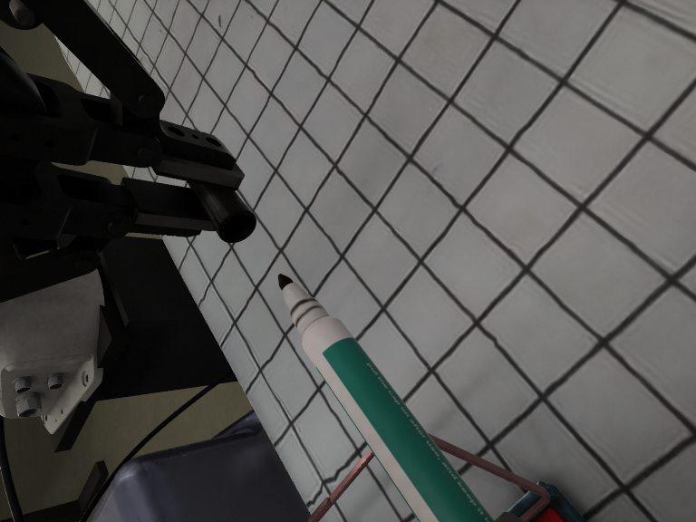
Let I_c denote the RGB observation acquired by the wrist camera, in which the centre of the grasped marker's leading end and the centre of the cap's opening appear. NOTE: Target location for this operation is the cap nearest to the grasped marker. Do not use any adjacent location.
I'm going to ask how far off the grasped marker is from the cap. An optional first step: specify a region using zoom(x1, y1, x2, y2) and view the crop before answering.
zoom(180, 190, 330, 340)
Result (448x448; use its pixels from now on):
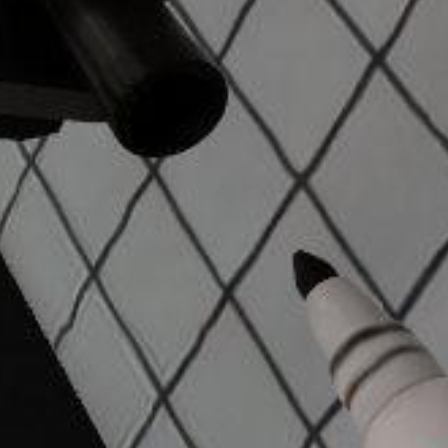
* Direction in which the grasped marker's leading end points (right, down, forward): [-0.54, -0.64, 0.55]
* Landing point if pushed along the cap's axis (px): (210, 130)
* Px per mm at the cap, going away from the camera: 5.4
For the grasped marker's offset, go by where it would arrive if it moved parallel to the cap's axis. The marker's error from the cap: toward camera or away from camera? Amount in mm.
Away from camera, 7 mm.
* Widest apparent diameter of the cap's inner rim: 99 px
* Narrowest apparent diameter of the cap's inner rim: 68 px
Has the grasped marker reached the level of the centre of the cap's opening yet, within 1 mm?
No
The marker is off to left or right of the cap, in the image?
Right
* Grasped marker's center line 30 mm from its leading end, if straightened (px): (418, 424)
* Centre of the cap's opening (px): (173, 112)
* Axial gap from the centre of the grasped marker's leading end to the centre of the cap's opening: 26 mm
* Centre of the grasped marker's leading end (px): (297, 254)
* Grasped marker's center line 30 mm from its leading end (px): (419, 423)
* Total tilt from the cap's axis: 0°
